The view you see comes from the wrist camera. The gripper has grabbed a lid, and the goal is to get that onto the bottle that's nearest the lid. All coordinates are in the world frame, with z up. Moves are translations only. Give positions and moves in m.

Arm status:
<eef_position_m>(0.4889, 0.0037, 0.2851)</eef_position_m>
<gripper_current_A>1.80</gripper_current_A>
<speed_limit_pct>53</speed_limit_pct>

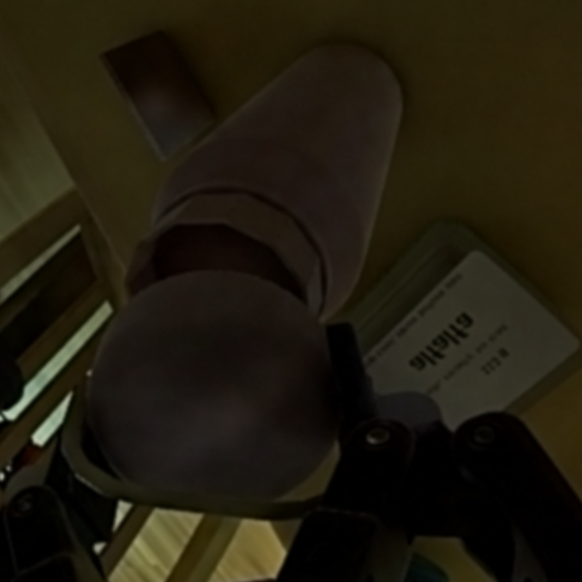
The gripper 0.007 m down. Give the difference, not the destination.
(0.0000, 0.0000, -0.0070)
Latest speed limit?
53%
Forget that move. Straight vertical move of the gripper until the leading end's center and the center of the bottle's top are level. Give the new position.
(0.4889, 0.0037, 0.2641)
